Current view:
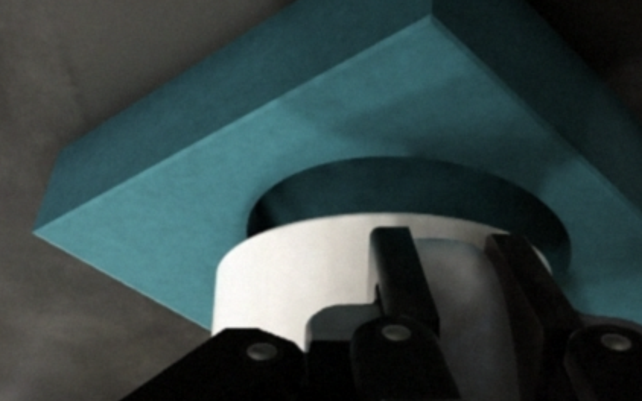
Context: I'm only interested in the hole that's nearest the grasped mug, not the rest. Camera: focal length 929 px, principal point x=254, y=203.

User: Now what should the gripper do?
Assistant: Swing the grasped mug's back end 6 degrees left and 9 degrees closer to the camera, pivoting on its leading end. Move the grasped mug 5.5 mm right and 6.6 mm farther from the camera. Then slide it straight in.
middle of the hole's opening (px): x=403, y=252
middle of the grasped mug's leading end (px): x=379, y=279
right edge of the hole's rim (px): x=568, y=268
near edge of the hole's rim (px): x=413, y=156
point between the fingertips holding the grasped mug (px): x=441, y=277
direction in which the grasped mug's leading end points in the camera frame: [0.04, -0.90, 0.43]
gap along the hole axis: 12.7 mm
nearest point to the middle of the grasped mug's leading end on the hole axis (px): x=400, y=294
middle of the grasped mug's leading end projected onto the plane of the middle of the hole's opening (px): x=384, y=238
